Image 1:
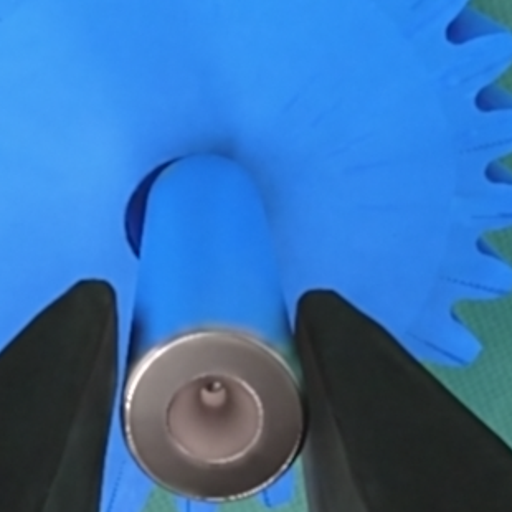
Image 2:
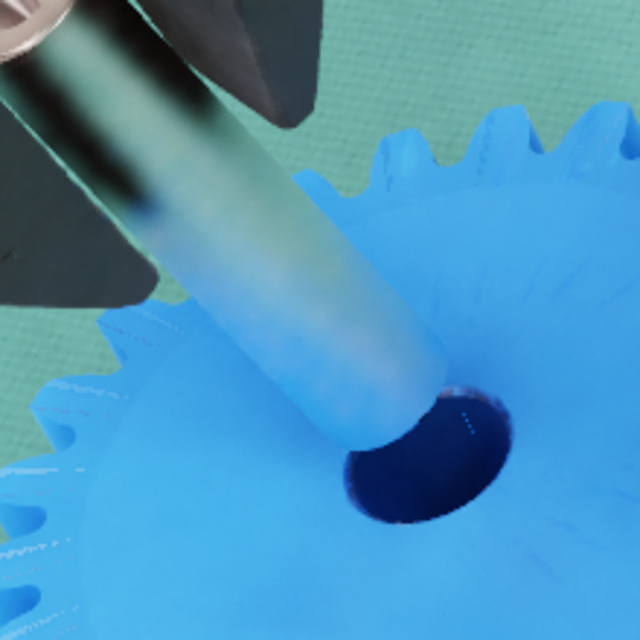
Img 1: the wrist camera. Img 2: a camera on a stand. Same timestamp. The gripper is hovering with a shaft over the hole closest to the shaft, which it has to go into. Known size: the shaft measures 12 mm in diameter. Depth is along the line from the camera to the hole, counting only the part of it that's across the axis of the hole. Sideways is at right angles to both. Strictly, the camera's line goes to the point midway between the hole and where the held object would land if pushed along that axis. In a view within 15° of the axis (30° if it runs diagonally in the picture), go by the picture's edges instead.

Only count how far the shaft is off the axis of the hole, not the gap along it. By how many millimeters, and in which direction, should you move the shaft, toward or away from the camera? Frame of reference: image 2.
3.2 mm toward the camera
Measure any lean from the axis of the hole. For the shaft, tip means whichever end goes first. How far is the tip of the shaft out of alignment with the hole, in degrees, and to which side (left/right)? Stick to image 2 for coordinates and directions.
12.7 degrees, right
